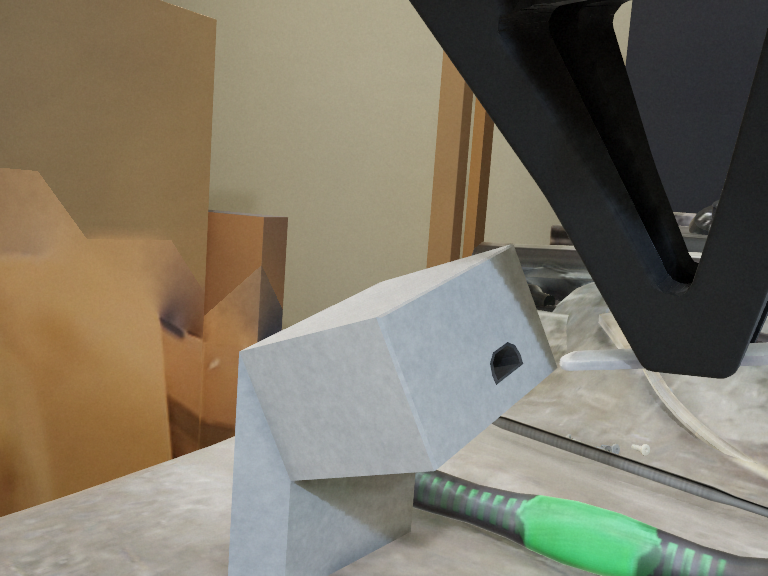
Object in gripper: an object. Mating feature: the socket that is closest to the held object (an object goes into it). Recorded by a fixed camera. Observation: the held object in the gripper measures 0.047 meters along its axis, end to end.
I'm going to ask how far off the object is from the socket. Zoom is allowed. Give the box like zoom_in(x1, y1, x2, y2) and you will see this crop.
zoom_in(460, 280, 710, 530)
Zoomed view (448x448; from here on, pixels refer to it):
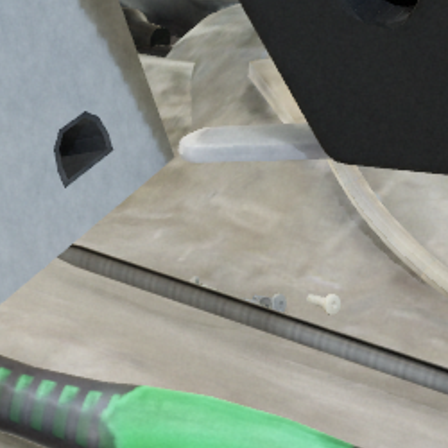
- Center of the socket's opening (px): [81, 144]
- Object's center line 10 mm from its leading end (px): [272, 139]
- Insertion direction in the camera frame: [-0.72, 0.20, 0.67]

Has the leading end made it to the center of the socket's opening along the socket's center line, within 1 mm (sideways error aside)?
No
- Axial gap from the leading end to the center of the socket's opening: 10.6 mm
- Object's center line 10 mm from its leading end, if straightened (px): [268, 128]
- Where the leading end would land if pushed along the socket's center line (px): [95, 157]

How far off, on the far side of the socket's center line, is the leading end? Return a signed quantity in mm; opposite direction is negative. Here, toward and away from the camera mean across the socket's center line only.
2.1

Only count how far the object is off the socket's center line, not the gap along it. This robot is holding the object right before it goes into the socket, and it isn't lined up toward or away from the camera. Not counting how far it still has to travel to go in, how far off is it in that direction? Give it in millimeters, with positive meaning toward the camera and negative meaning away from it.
-2.1 mm

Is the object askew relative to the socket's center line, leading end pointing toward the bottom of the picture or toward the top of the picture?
Up

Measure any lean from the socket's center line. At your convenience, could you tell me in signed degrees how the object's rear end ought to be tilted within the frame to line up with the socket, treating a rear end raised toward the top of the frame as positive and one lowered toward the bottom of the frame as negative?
+7°

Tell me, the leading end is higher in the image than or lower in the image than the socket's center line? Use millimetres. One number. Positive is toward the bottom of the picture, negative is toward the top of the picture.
1.6

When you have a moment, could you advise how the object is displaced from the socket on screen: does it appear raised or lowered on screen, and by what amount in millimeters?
Lowered, 1.6 mm
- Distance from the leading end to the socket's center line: 2.7 mm
